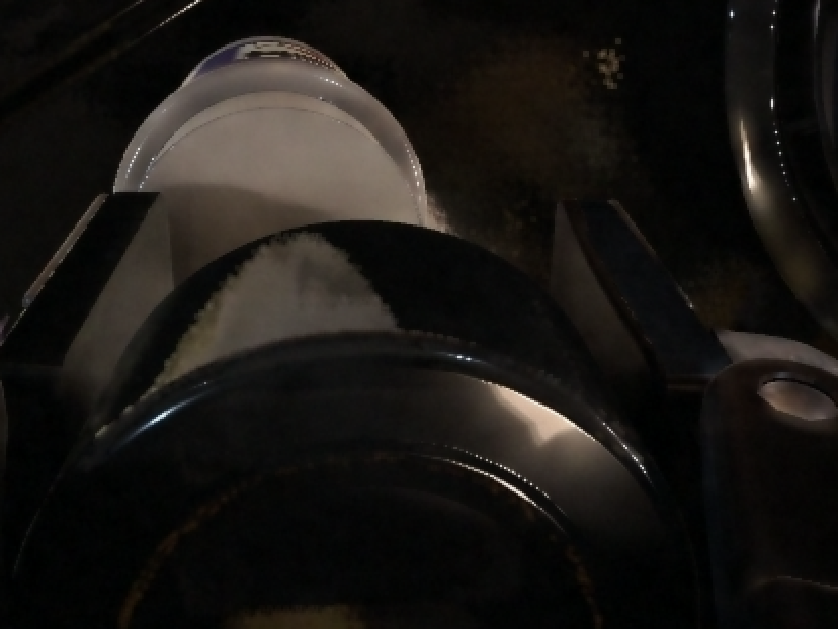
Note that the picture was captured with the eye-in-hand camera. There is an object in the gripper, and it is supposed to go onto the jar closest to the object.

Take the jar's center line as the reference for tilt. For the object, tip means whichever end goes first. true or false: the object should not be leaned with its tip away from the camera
false
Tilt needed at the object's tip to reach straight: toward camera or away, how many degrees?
Away, 3°
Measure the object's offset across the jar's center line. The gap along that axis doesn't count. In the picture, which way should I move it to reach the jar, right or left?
left
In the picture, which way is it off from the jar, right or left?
right
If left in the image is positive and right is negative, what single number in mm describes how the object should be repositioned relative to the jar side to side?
+5.4 mm
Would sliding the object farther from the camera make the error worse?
Yes
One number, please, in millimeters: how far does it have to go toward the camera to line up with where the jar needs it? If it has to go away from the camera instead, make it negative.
+8.1 mm
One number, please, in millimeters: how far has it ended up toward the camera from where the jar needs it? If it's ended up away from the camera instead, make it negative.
-8.1 mm
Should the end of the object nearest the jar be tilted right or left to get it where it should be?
left
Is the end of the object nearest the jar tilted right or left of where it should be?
right
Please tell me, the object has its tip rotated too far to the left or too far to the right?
Too far to the right.
